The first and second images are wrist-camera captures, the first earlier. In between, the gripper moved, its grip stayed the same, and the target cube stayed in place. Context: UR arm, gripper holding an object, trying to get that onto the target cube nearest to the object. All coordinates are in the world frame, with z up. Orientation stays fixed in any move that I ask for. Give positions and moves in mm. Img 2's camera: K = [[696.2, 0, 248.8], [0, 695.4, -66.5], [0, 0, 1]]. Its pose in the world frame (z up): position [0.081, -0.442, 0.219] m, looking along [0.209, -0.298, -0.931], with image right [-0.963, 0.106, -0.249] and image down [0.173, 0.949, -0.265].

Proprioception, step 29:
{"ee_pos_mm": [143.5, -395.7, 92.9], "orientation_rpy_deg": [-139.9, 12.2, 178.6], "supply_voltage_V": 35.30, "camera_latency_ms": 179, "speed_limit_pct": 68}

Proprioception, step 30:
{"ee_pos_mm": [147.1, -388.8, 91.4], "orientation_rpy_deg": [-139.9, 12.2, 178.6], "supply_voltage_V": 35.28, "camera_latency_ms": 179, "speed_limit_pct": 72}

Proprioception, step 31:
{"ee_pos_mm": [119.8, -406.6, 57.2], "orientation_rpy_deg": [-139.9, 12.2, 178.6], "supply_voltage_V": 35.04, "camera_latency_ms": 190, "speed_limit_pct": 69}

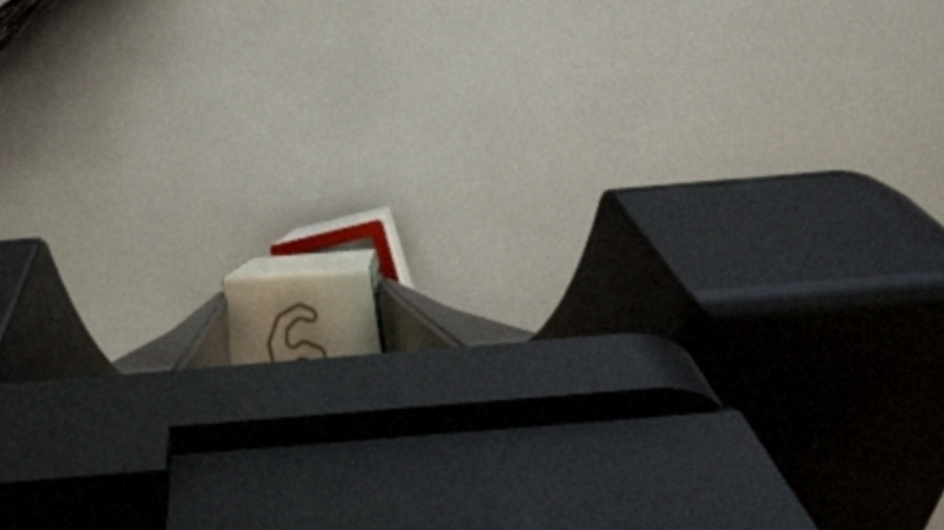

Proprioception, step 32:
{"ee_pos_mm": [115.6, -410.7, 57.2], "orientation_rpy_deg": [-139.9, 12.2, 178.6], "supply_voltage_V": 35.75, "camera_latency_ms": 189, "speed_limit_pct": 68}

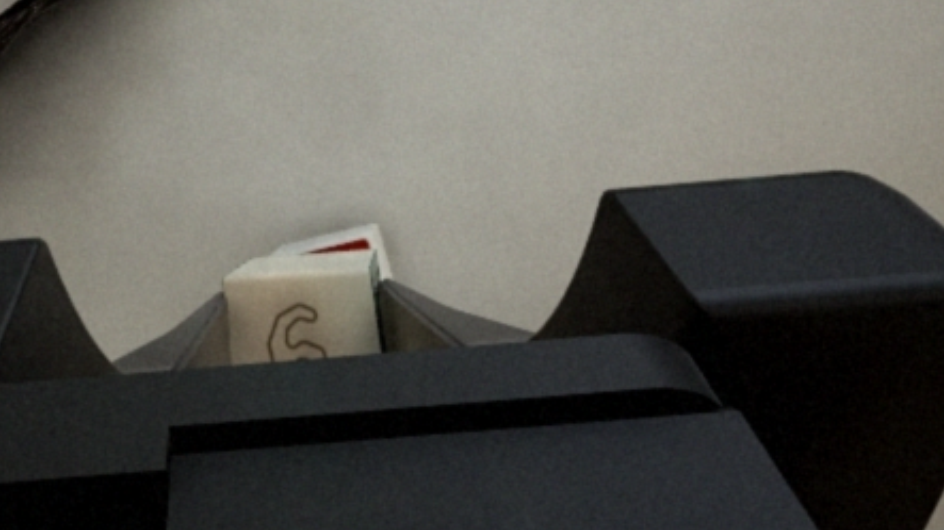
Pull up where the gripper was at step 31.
[119.8, -406.6, 57.2]
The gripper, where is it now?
[115.6, -410.7, 57.2]
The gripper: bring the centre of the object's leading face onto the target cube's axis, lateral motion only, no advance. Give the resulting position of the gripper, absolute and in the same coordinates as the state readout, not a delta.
[115.8, -410.2, 57.2]
